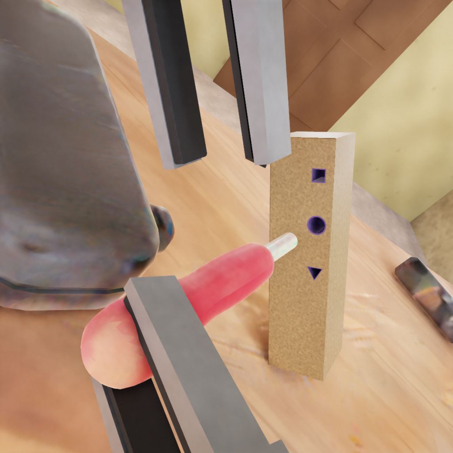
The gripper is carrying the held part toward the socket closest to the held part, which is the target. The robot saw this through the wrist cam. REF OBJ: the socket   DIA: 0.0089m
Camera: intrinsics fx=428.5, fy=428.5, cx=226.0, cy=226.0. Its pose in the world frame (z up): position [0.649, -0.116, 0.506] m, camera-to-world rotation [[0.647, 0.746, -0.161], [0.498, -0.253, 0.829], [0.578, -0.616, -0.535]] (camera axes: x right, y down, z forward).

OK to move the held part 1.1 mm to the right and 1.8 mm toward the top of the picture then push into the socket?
Not yet. That move goes the wrong way. Move the held part 1.1 mm to the right and 1.8 mm toward the bottom of the picture. Then guide it straight in.

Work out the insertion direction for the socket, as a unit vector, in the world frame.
[0.00, 1.00, 0.00]

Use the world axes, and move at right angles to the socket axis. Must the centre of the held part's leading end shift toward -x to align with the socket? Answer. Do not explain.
no

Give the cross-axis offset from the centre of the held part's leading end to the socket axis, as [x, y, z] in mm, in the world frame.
[2.0, 0.0, -0.6]

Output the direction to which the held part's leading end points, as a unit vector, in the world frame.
[0.04, 1.00, -0.01]
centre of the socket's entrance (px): (316, 225)
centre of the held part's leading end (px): (289, 240)
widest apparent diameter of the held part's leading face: 17 px
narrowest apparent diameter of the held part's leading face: 15 px
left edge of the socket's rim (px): (308, 224)
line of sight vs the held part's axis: 28°
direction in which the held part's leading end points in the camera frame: [0.52, -0.22, 0.83]
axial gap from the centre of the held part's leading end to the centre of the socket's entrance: 34.7 mm
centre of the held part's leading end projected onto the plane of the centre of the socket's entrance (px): (314, 221)
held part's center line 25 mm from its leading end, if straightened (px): (266, 257)
